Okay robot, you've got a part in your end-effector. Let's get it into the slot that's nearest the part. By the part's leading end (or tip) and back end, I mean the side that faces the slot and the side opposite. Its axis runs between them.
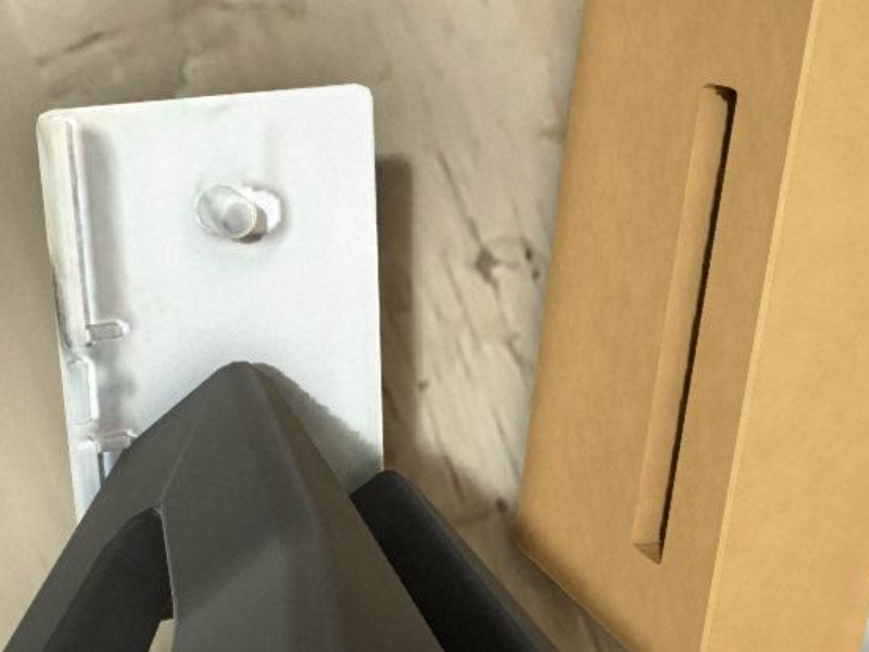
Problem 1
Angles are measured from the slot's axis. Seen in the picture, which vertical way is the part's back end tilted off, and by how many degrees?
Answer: Down, 7.9°

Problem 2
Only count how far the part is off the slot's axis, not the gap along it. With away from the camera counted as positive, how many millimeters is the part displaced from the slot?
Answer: -4.3 mm

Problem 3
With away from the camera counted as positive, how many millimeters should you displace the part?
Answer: 4.3 mm

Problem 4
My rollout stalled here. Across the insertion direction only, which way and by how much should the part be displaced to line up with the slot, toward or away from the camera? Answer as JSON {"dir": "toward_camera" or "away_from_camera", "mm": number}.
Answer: {"dir": "away_from_camera", "mm": 4.3}
